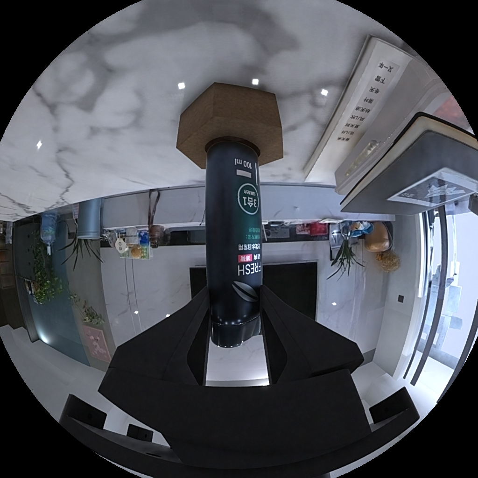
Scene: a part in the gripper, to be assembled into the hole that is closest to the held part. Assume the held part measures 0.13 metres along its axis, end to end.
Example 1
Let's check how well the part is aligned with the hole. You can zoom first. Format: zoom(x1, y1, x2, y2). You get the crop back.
zoom(120, 90, 390, 360)
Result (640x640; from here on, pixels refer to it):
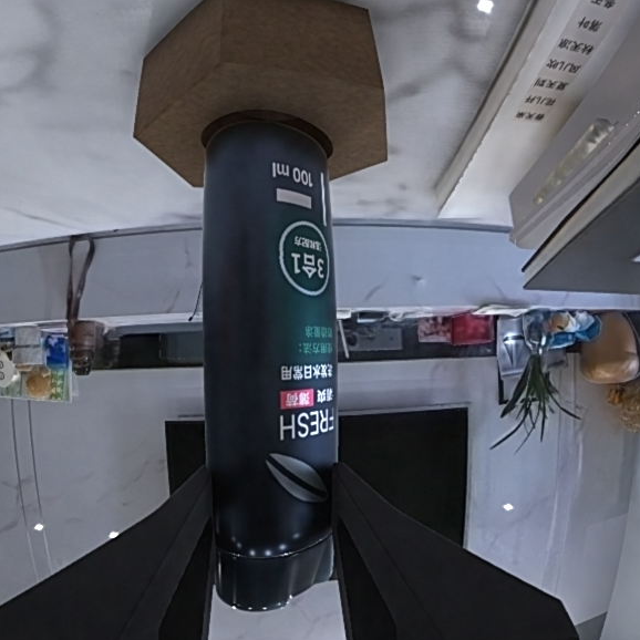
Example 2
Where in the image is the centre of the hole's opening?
(269, 145)
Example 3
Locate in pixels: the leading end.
(268, 144)
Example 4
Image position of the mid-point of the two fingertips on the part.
(273, 480)
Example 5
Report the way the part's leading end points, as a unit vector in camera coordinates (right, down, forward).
[-0.02, -1.00, 0.01]
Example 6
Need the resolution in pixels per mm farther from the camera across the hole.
1.6
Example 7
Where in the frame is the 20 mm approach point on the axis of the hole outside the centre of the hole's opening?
(271, 203)
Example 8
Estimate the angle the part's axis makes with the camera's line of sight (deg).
61.1°
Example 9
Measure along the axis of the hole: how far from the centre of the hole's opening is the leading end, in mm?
1.9 mm
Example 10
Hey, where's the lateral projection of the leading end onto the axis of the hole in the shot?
(269, 150)
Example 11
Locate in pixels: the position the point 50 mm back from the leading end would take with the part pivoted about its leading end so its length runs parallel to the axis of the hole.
(273, 310)
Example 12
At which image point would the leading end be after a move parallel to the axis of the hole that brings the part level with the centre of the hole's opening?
(268, 139)
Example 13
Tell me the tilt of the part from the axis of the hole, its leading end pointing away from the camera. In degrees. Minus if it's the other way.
-1.4
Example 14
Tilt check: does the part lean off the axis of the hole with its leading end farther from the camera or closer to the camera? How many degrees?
closer, 1.4°
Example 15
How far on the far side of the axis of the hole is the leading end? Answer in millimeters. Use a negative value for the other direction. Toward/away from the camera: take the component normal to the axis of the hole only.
-3.6
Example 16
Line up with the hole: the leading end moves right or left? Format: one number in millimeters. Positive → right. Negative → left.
0.3
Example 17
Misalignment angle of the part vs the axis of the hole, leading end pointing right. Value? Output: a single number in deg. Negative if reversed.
0.8
